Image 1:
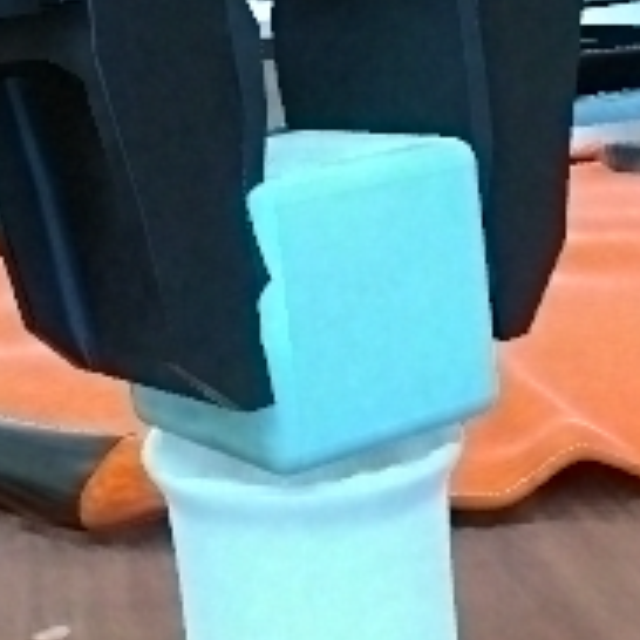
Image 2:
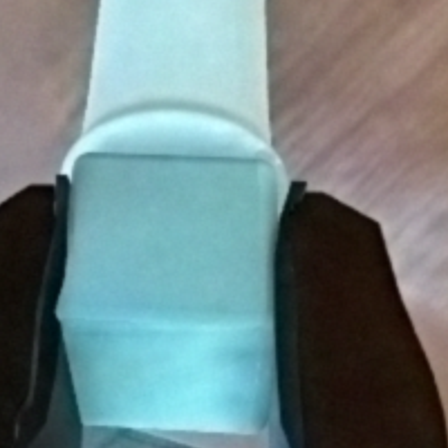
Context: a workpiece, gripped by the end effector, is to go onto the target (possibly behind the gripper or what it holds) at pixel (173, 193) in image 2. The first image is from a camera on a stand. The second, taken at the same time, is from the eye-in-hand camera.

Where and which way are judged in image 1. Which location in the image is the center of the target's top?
[299, 428]

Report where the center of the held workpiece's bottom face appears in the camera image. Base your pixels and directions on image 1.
[311, 420]

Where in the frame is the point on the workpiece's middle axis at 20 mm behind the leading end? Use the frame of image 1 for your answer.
[288, 205]

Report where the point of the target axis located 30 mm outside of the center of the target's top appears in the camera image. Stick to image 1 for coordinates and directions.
[266, 108]

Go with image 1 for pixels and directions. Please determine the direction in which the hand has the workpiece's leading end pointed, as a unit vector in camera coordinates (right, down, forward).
[0.12, 0.99, 0.10]

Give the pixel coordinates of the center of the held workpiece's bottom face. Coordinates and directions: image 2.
[173, 209]

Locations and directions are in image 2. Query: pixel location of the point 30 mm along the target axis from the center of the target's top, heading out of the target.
[162, 412]

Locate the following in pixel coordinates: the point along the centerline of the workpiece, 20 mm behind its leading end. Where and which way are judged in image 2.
[167, 347]

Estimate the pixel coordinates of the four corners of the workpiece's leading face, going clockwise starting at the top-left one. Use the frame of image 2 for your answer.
[73, 144], [276, 152], [262, 267], [84, 259]

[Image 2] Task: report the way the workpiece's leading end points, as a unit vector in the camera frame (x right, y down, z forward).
[0.07, -0.72, 0.69]

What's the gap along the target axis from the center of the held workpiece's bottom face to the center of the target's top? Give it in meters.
0.001 m

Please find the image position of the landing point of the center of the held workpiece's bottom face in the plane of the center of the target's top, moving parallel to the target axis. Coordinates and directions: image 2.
[174, 202]

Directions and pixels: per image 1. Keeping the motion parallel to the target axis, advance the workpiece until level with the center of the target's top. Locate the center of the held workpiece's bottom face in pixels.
[312, 432]

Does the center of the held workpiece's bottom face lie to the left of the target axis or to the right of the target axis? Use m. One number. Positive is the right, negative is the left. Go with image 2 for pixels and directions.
0.000

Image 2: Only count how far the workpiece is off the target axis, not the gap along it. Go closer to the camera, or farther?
Closer.

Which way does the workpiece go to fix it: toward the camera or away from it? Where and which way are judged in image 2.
Toward the camera, 2 mm.

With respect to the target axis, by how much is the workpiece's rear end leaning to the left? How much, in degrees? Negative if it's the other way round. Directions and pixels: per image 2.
0

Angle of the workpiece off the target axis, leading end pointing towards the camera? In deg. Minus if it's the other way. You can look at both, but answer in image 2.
-1

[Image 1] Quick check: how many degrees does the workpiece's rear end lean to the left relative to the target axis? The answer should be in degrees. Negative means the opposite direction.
0
